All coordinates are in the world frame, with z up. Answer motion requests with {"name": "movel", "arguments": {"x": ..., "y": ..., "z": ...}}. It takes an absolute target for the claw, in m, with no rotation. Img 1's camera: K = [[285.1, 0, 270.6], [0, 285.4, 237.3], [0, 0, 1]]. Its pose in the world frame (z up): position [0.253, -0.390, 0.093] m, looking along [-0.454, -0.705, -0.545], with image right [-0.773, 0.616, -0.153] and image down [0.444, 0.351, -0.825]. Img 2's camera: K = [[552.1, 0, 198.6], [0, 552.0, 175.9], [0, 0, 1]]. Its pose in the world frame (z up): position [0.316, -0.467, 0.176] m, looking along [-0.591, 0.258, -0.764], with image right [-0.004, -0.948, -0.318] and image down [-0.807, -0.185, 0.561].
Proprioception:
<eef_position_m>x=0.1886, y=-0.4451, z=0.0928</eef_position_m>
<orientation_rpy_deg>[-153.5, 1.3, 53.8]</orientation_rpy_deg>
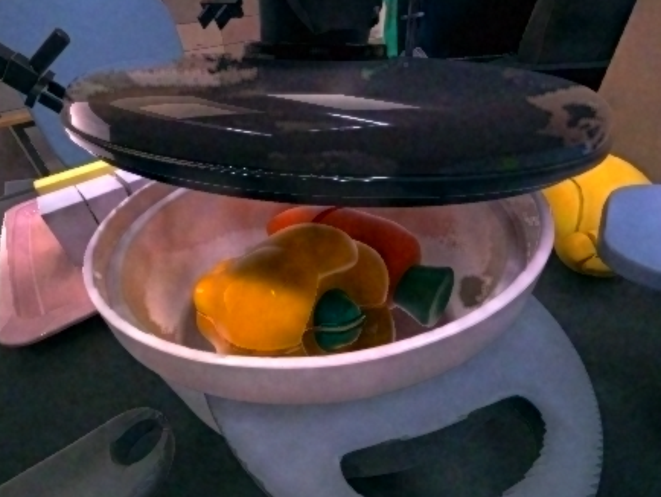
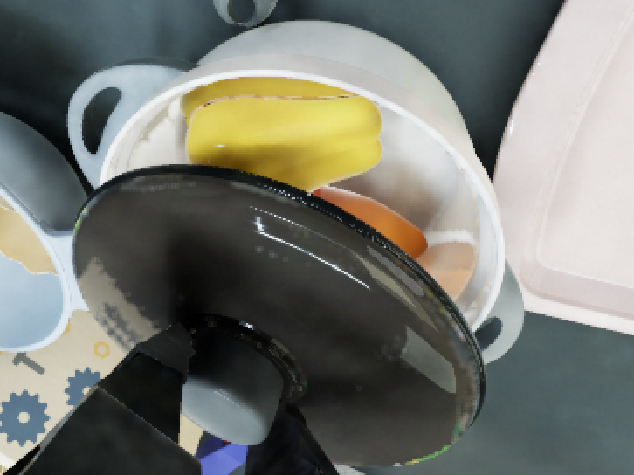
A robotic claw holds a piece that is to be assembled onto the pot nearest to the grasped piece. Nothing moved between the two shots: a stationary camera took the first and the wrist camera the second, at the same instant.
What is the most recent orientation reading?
[-153.5, 1.3, 53.8]
